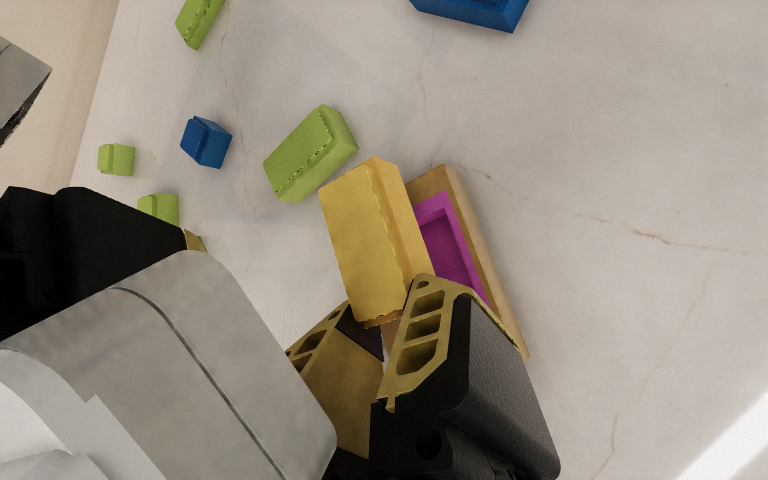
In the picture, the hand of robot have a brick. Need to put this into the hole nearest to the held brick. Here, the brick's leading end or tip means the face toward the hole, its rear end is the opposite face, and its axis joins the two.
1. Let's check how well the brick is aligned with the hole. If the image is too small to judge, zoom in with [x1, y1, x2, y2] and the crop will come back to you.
[200, 90, 540, 430]
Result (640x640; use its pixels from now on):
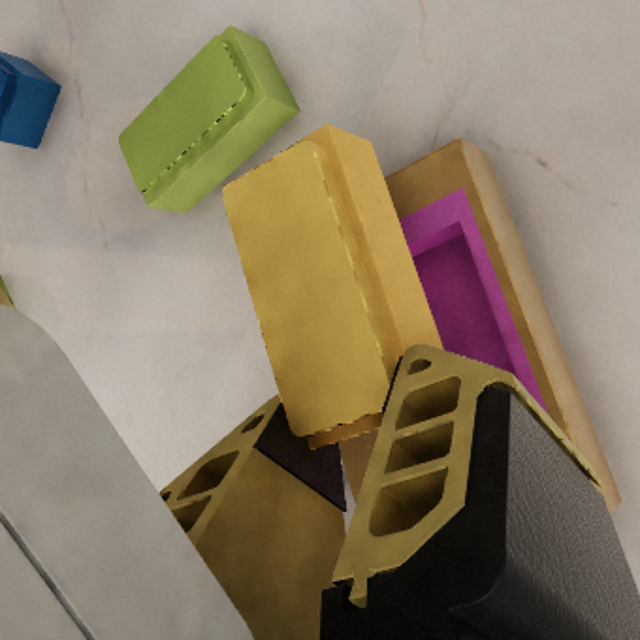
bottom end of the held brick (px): (358, 291)
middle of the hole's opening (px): (445, 359)
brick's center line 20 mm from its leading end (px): (311, 288)
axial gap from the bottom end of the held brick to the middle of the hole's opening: 0.032 m
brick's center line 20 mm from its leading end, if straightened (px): (309, 289)
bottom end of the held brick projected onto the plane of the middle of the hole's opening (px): (418, 293)
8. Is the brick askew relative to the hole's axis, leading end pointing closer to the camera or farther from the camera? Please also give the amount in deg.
farther, 1°
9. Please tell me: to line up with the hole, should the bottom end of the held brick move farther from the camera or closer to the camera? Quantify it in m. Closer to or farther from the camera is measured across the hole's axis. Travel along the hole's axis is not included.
closer, 0.007 m
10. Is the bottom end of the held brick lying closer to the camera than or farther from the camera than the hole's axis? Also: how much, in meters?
farther, 0.007 m
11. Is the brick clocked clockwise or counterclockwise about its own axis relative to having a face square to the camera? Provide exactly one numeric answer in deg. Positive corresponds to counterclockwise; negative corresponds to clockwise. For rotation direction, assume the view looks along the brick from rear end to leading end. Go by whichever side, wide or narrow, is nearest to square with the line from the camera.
+24
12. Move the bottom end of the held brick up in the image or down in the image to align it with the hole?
down
